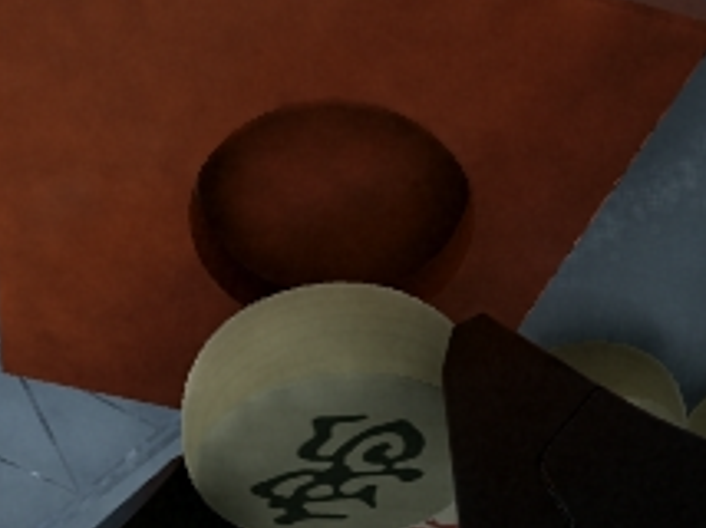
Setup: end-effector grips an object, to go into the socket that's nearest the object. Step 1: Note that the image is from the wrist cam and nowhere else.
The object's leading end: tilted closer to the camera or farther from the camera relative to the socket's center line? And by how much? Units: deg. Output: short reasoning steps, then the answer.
If it were straight, the object would be seen about 49° from end-on
It's seen about 49° from end-on
Its rear end leans 49 - 49 = 0°
Answer: 0 degrees

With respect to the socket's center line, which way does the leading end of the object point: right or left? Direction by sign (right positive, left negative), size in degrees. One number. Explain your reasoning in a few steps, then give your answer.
Leading end at (329, 383)
10 mm back along its center line: (336, 447)
If it were straight, that would be at (325, 447)
The difference has a component of 10.8 px right
At about 8.54 px/mm, that's 10.8 / 8.54 = 1.3 mm
Its rear end leans asin(1.3 / 10) = 7° that way, so its leading end points left
Answer: -7

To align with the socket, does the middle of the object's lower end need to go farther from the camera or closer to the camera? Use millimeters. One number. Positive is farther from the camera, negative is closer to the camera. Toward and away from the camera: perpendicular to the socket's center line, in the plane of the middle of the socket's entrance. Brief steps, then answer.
Leading end at (329, 383), socket at (328, 231)
Gap along the axis ≈ 18.3 mm
Pushed straight in, it lands at (334, 285)
Its miss has a component of 53.8 px farther from the camera
Scale that way ≈ 5.68 px/mm
Offset = 53.8 / 5.68 = 9.5 mm
Answer: -9.5

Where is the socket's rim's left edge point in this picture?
(189, 225)

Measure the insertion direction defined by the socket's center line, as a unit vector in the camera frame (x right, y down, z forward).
[0.10, -0.76, 0.64]
